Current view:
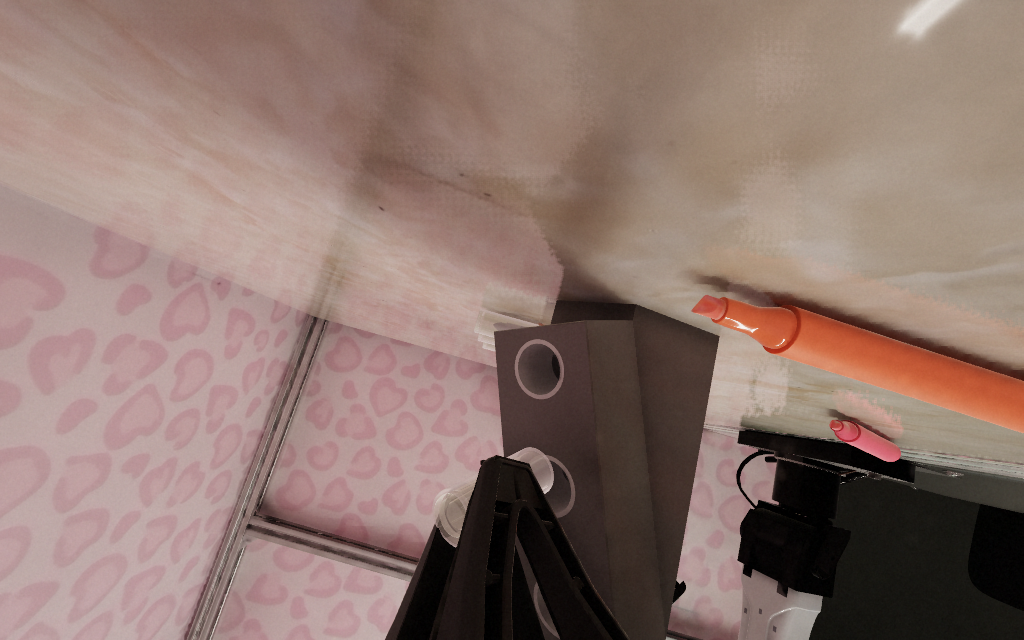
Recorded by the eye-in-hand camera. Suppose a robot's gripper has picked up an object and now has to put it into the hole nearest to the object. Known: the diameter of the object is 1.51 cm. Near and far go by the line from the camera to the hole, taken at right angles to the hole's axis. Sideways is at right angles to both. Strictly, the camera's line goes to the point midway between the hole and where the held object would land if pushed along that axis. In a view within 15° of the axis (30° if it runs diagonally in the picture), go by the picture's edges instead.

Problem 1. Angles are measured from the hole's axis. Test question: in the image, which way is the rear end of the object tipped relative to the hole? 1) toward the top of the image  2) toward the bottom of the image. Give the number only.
2
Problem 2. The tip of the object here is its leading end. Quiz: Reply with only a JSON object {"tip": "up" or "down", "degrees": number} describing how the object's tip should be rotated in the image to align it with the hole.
{"tip": "down", "degrees": 2}
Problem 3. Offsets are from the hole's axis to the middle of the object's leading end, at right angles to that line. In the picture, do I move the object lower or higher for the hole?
Move it lower in the picture.
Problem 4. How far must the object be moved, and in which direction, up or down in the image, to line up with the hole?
6.2 mm down
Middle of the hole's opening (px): [548, 485]
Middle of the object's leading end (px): [534, 470]
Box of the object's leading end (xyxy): [515, 447, 554, 494]
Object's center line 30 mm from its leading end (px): [469, 507]
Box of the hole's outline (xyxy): [527, 459, 571, 513]
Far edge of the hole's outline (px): [530, 494]
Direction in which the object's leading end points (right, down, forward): [0.62, -0.04, 0.78]
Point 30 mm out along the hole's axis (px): [488, 520]
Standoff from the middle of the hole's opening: 0.0060 m
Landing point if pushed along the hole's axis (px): [544, 465]
